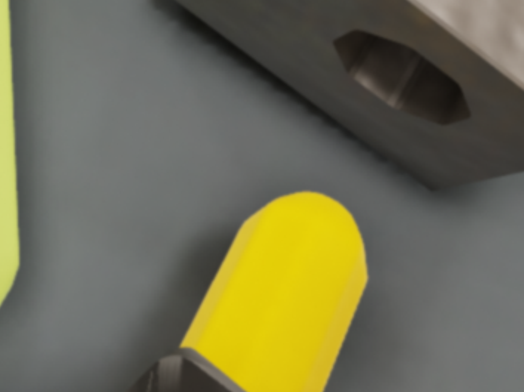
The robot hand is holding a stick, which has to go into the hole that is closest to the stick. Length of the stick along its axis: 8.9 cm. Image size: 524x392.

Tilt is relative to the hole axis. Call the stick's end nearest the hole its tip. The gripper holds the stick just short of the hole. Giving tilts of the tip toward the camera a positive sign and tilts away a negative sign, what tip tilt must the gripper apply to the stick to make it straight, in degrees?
+21°
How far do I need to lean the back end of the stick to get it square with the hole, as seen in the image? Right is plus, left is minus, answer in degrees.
-4°
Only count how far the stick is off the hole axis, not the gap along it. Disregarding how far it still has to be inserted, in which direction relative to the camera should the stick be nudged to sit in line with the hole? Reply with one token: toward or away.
toward
